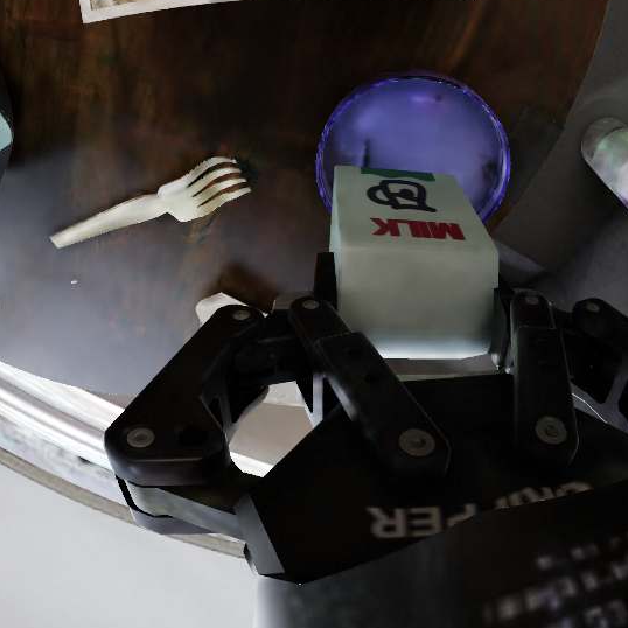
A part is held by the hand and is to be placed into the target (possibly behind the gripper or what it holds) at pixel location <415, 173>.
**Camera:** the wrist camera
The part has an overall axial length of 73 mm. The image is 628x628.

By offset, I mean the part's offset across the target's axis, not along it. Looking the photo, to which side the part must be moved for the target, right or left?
Right

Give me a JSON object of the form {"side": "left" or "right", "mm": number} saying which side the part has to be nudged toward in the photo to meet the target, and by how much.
{"side": "right", "mm": 15.1}

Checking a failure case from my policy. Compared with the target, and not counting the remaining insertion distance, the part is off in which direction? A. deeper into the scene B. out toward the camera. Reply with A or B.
A

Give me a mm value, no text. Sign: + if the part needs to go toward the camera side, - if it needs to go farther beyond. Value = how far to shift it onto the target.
6.8

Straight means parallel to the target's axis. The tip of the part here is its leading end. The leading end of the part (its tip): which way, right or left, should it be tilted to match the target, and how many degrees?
Right, 4°
